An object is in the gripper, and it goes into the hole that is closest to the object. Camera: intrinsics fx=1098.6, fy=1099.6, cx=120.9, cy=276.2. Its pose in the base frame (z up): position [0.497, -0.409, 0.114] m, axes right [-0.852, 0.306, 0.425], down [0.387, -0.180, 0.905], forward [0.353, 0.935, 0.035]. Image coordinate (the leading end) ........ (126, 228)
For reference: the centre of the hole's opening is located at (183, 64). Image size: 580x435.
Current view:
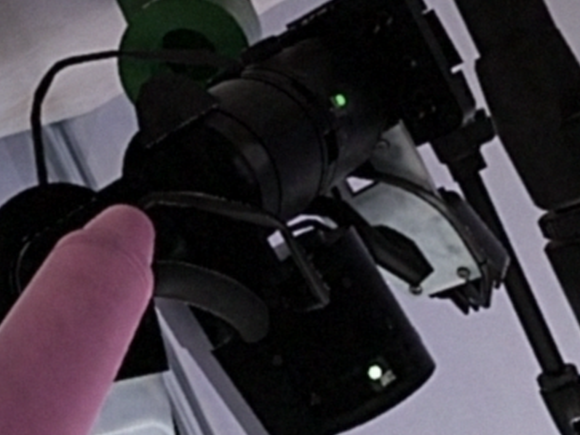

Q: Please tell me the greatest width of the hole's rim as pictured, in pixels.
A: 71 px

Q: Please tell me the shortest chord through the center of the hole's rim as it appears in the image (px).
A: 69 px

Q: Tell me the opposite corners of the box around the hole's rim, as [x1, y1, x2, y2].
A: [148, 28, 218, 99]

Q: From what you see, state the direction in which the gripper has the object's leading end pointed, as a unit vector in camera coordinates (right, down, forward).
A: [0.27, -0.52, 0.82]

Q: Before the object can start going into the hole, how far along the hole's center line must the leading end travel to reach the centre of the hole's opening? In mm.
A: Can't tell exactly when looking along the axis: roughly 190 to 243 mm. A side view would settle it.

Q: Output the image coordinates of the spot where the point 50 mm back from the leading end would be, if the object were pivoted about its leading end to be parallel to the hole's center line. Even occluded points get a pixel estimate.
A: (88, 297)

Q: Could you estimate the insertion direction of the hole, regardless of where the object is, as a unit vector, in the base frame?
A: [0.00, 0.97, -0.23]

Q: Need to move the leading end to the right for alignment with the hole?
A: No

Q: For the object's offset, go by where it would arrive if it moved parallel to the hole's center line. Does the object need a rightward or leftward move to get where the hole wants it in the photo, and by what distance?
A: Leftward, 14.5 mm

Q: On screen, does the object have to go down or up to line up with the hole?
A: Up

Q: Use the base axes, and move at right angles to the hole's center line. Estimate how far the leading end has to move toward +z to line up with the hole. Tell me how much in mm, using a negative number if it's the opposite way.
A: -10.0

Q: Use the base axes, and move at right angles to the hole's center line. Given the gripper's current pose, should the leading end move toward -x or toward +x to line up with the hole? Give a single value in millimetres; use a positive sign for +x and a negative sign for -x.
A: 10.9

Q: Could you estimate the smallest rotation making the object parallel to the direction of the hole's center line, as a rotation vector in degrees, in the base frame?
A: [6, -2, -8]

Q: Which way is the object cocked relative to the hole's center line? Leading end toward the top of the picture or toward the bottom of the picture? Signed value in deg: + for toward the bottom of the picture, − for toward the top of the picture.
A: -9

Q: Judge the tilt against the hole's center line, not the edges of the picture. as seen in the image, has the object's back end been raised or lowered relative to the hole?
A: it's been lowered.

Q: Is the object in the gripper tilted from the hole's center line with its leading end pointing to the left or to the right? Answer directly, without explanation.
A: Right

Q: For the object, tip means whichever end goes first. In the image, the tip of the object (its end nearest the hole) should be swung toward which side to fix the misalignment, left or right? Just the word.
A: left
